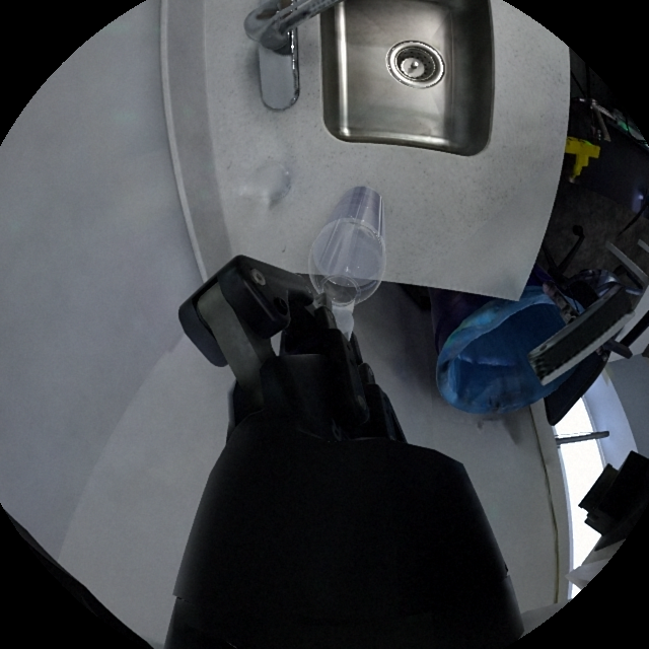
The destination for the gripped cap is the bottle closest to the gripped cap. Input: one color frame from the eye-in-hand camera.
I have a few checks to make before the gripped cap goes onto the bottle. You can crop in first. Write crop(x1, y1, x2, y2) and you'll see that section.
crop(270, 270, 380, 380)
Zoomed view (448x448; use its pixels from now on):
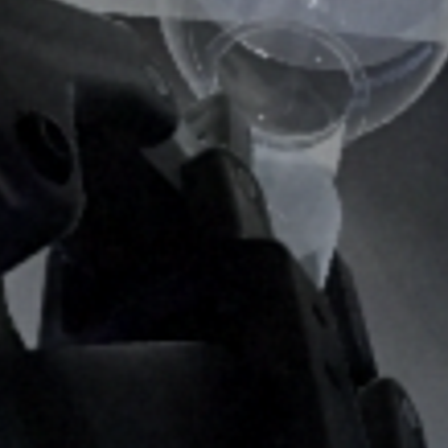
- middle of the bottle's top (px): [281, 97]
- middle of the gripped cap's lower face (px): [253, 207]
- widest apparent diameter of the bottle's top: 175 px
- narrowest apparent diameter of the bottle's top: 141 px
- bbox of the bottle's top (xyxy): [196, 21, 368, 165]
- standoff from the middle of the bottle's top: 32.2 mm
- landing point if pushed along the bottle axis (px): [282, 97]
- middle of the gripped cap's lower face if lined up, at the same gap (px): [252, 206]
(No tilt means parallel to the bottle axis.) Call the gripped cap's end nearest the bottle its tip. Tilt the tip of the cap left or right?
Left
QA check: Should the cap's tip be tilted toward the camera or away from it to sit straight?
The tip should be tilted 5° toward the camera.
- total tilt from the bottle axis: 7 degrees
